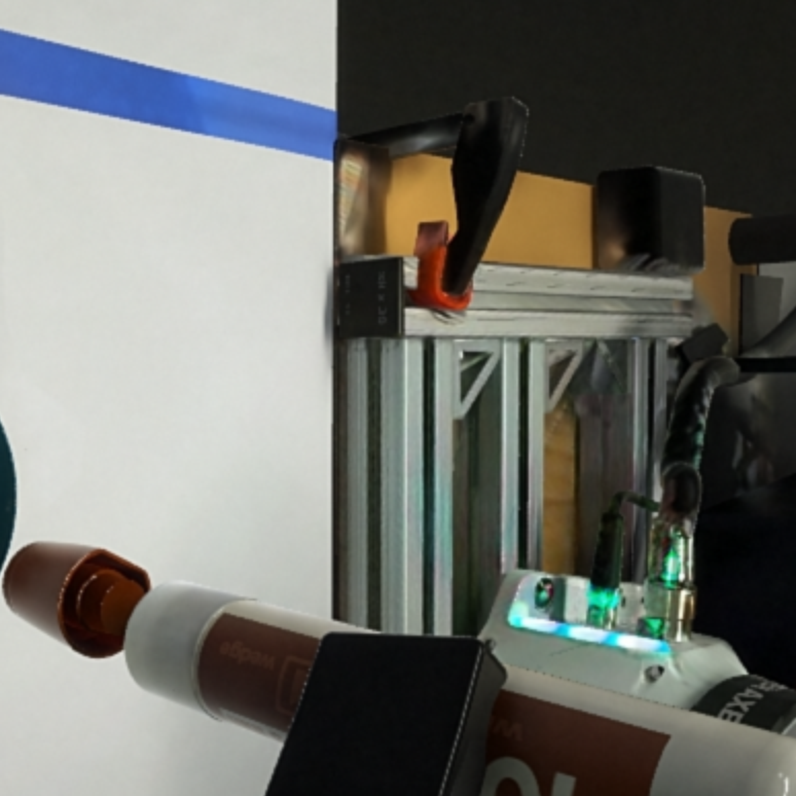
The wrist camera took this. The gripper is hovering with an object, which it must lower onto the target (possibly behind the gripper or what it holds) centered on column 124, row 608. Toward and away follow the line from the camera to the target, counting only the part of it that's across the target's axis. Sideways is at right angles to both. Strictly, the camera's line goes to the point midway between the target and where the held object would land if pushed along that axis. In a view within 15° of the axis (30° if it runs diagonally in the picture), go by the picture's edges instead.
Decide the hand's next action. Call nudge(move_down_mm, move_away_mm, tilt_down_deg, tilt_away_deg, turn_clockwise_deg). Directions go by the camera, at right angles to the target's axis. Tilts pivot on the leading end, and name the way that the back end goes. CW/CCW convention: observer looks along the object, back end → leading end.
nudge(-2.1, -1.7, 0, -1, 0)
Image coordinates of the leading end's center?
(170, 637)
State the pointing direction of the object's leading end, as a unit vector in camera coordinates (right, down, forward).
[-0.65, -0.04, 0.76]
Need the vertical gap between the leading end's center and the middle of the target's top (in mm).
11 mm
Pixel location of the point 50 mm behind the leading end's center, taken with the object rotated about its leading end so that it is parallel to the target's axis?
(424, 721)
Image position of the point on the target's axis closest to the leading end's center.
(166, 621)
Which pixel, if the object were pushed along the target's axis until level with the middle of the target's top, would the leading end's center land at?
(127, 623)
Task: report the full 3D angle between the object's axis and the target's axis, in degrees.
1°
